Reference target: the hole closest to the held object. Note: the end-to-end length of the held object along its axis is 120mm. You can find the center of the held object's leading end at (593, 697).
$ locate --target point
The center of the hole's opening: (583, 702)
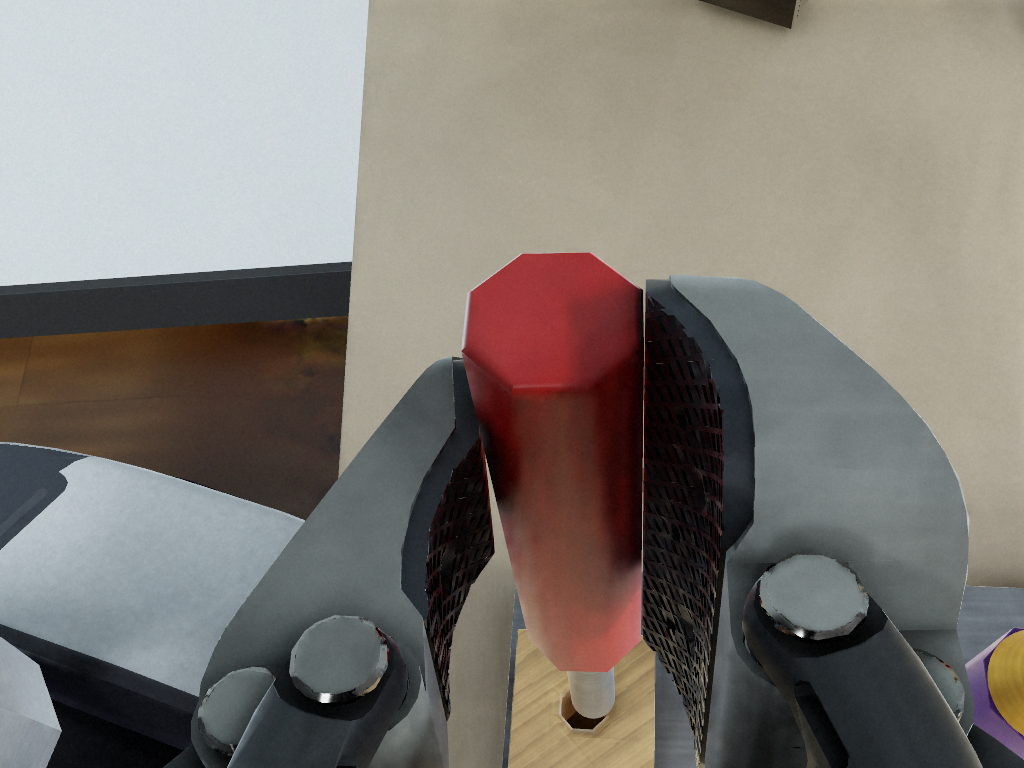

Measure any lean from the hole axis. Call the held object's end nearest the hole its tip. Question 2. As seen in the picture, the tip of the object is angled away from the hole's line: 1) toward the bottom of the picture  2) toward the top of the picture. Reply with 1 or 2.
1

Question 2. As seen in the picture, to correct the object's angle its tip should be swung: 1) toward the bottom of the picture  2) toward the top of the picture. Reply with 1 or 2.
2

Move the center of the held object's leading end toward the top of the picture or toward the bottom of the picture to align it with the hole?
up

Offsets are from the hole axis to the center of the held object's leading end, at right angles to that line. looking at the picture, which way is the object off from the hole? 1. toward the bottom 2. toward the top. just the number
1
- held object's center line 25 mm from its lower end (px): (588, 652)
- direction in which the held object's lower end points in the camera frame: [0.10, 0.57, 0.82]
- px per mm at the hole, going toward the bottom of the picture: 4.9

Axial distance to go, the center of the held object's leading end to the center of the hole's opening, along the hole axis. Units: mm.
Unclear from nearly end-on: roughly 0 to 23 mm. A look from the side would settle it.
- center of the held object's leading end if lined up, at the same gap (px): (580, 685)
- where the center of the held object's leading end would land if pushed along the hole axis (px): (595, 714)
